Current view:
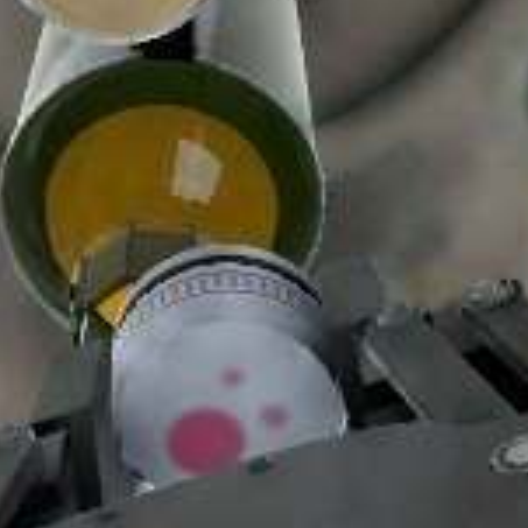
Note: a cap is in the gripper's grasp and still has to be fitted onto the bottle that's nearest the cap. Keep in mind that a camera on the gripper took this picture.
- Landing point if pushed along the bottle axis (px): (225, 328)
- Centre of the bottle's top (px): (153, 348)
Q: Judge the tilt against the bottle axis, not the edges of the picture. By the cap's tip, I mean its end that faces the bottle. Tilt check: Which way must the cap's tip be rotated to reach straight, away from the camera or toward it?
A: The tip must be rotated 5° toward the camera.
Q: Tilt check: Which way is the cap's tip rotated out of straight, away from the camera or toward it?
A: The tip is rotated 5° away from the camera.
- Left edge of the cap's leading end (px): (113, 342)
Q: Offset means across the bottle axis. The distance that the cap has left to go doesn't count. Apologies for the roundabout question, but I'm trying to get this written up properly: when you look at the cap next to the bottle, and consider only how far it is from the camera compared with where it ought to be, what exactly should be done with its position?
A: Move it farther from the camera
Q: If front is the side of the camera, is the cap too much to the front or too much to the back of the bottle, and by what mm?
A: Too much to the front, 3.8 mm.
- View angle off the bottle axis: 34°
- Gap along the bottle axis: 4.0 mm
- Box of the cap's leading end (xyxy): [113, 244, 336, 439]
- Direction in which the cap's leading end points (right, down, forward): [-0.04, -0.49, 0.87]
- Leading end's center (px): (224, 345)
